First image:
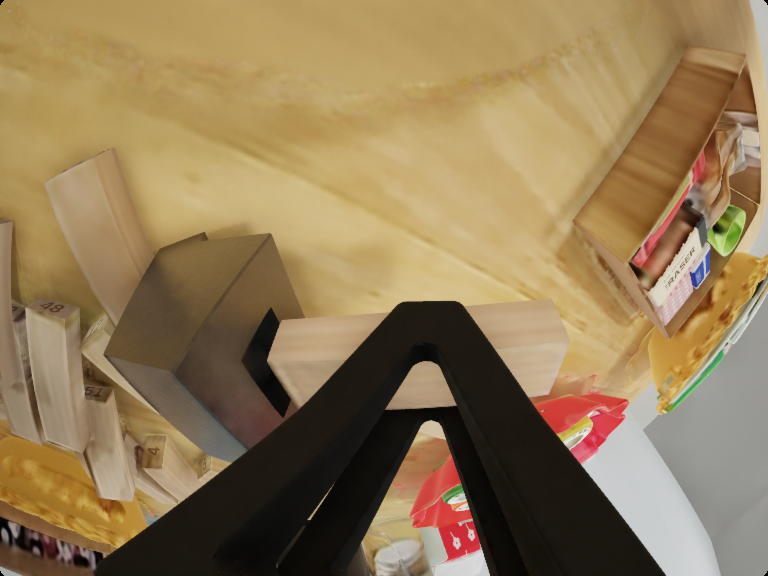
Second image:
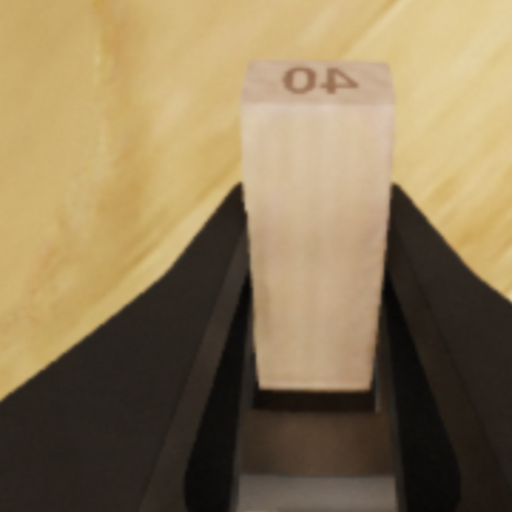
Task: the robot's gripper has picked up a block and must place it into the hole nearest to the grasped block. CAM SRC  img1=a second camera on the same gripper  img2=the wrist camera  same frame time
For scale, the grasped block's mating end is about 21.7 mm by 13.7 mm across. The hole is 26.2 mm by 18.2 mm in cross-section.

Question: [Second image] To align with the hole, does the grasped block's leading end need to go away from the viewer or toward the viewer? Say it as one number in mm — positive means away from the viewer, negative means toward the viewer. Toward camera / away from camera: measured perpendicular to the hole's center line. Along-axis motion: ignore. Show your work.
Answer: The second image: leading end at x=315, y=365, hole at x=314, y=375
The first image: leading end at x=288, y=366, hole at x=276, y=365
Let g be the gap along the axis, d the offset away from the second image's camera, and s the offset to the right in the second image
s ≈ 0.1 mm
In the second image it looks 1.9 mm out along the axis: 0.49 g + 0.87 d = 1.9
In the first image it looks 3.3 mm out along the axis: 0.85 g + 0.29 d + 0.43 s = 3.3
Solving: g = 3.8 mm, d = 0.0 mm
Final answer: 0.0
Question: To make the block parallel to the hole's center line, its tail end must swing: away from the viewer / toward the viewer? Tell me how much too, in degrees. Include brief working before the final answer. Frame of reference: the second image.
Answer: If it were straight, the block would be seen about 30° from end-on
It's seen about 37° from end-on
Its tail end leans 37 - 30 = 7° away from the viewer, so its leading end points toward the viewer
Final answer: Toward, 7°
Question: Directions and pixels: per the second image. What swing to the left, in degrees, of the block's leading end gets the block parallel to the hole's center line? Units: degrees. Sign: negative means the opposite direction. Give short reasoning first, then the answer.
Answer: Leading end at x=315, y=365
50 mm back along its center line: x=317, y=171
If it were straight, that would be at x=315, y=195
The difference has a component of 1.9 px to the right
At about 6.62 px/mm, that's 1.9 / 6.62 = 0.3 mm
Its tail end leans asin(0.3 / 50) = 0° that way
Final answer: 0
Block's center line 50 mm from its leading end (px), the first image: x=488, y=355
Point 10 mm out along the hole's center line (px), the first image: x=310, y=368
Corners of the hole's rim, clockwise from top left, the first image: x=270, y=305, x=303, y=368, x=283, y=419, x=240, y=360
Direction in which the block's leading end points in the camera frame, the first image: [-0.99, 0.09, 0.13]
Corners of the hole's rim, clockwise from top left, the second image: x=253, y=337, x=377, y=339, x=380, y=412, x=246, y=409
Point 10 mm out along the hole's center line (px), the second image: x=314, y=350
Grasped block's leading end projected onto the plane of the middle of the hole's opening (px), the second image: x=315, y=374
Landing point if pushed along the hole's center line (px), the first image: x=276, y=365
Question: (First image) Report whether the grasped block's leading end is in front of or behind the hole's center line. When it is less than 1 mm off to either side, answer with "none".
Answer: none
